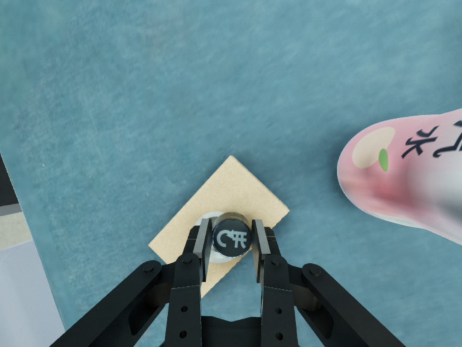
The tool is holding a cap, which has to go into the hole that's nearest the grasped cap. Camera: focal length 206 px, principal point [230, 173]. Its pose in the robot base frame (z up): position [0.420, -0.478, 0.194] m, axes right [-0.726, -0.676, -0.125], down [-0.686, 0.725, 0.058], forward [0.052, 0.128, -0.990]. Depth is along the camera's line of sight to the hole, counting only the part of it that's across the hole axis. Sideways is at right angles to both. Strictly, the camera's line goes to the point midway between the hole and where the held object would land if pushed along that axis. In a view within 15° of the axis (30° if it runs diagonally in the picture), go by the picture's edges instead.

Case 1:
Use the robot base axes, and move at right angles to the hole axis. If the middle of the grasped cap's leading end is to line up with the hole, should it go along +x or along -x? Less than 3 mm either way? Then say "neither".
+x
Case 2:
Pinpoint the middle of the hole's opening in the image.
[217, 237]
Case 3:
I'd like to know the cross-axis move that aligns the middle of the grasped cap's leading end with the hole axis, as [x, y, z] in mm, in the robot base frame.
[4.0, 14.3, 0.0]
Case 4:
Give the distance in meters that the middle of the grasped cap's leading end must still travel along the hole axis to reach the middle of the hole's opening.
0.0029 m
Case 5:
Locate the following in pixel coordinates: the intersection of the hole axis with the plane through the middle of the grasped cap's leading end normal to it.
[216, 238]
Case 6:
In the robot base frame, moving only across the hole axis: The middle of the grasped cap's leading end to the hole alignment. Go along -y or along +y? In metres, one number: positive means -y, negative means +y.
-0.0143
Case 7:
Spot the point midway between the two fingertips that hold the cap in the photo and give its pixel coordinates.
[231, 234]
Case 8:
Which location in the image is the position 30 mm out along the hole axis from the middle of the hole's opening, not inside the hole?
[208, 253]
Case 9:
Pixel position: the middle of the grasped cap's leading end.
[231, 230]
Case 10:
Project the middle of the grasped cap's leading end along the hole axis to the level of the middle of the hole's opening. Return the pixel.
[232, 228]
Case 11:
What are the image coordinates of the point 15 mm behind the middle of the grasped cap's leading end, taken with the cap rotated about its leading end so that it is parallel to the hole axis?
[229, 236]
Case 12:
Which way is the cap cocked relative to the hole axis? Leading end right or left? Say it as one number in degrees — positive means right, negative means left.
-6
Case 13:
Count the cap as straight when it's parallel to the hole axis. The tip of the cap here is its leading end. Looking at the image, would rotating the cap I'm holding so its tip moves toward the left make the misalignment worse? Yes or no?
Yes
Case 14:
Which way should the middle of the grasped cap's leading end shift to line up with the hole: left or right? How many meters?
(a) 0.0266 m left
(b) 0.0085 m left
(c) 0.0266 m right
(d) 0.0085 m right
b
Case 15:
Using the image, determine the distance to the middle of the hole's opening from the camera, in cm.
17.8 cm
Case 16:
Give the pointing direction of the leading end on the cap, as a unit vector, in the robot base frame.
[0.08, 0.07, -0.99]
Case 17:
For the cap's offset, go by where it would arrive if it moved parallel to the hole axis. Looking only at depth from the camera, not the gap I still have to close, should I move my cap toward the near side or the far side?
Toward the far side.
